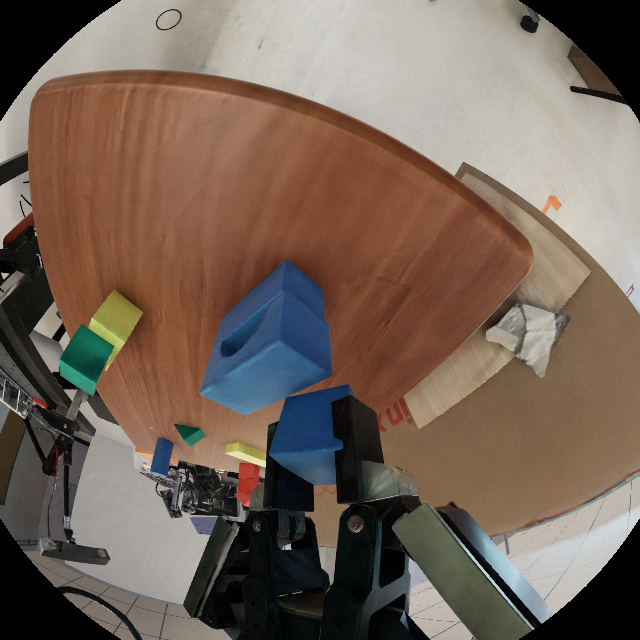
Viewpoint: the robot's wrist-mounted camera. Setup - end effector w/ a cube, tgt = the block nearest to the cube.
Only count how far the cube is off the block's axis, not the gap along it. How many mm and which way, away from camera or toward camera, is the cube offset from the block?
5.6 mm away from the camera.

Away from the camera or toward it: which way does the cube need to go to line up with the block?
toward

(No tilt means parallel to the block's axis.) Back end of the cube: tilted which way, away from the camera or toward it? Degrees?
Toward the camera, 11°

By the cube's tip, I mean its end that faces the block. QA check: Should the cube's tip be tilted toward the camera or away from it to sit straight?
The tip should be tilted 11° toward the camera.

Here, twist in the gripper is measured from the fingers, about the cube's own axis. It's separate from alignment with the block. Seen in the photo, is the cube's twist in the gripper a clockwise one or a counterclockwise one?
It's a clockwise twist.

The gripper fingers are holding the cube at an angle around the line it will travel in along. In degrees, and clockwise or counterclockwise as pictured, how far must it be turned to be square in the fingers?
12 degrees, counterclockwise

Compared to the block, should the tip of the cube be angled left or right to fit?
Left.

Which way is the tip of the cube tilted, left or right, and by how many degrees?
Right, 10 degrees

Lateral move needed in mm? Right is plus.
-31.8 mm

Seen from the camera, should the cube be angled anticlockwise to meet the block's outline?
Yes
